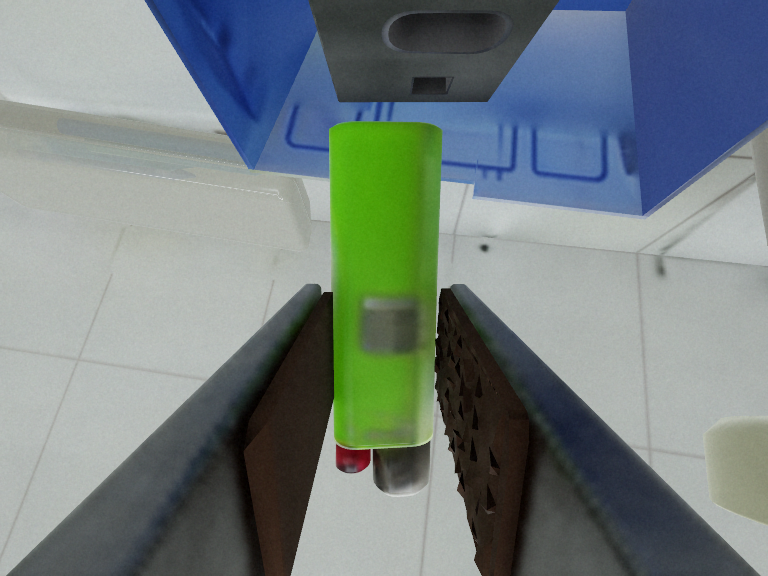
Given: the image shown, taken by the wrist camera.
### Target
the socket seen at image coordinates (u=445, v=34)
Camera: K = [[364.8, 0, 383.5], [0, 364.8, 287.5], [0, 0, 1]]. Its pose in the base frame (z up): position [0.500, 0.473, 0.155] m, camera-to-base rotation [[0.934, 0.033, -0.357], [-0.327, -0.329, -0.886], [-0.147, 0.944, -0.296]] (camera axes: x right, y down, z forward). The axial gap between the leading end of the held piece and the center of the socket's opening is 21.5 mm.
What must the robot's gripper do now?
Shift the held piece 13.4 mm right and 5.4 mm away from the camera. Then guide it straight in.
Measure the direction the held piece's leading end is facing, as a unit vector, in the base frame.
[0.01, 0.42, -0.91]
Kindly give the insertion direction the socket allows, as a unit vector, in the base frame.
[0.00, 0.42, -0.91]
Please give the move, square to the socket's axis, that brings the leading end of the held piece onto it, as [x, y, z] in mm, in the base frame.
[11.4, -8.1, -3.7]
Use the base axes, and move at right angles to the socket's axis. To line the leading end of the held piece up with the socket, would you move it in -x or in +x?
+x
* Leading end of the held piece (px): [385, 126]
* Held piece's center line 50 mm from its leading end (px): [385, 345]
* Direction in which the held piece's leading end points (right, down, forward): [0.00, -0.99, -0.11]
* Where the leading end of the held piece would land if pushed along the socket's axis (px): [385, 23]
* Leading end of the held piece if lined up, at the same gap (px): [444, 132]
